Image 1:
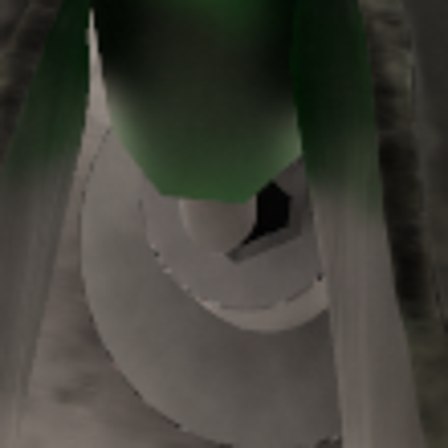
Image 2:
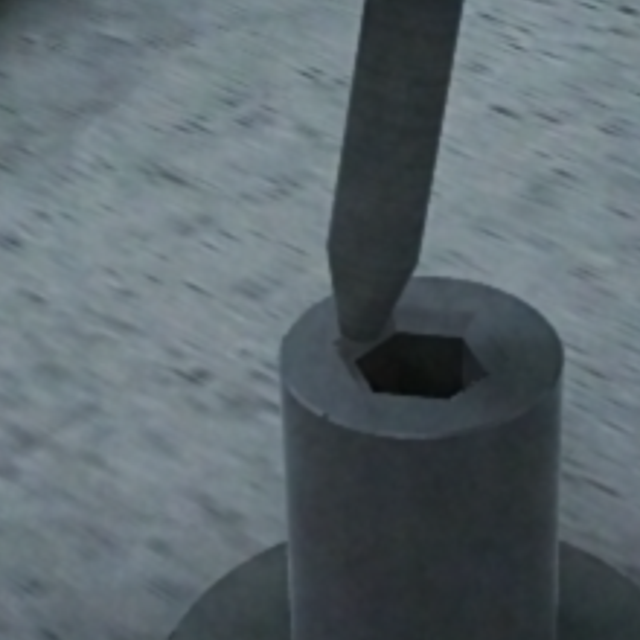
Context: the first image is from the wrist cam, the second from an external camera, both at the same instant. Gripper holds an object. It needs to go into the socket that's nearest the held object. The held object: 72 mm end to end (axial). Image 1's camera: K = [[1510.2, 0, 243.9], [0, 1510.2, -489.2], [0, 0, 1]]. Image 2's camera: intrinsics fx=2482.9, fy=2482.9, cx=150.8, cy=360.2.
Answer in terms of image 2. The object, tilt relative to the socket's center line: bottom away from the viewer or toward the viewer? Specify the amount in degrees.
9 deg toward
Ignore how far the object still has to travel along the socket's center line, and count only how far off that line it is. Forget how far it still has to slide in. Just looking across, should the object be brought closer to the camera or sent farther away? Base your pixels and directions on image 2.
farther away
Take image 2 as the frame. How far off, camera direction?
2.8 mm too close to the camera.
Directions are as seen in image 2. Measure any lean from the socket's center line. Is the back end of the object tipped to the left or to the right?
right
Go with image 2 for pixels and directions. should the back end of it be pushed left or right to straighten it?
left
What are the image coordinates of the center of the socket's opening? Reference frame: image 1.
(247, 189)
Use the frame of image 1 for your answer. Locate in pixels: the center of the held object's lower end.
(220, 238)
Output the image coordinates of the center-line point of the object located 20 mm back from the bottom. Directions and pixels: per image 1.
(216, 158)
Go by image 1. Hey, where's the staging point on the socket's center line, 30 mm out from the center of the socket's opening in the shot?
(223, 139)
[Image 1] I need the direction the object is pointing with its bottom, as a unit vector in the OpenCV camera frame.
[0.01, 0.70, 0.72]
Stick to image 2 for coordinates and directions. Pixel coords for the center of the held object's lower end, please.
(358, 336)
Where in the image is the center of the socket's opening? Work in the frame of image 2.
(420, 351)
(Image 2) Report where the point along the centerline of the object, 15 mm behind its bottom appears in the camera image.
(389, 152)
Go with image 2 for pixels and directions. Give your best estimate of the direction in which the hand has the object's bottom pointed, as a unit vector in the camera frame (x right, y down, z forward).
[-0.11, 0.89, 0.44]
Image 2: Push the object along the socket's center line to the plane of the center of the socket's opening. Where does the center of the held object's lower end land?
(359, 373)
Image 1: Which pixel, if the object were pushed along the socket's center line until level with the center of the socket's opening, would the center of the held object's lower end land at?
(223, 242)
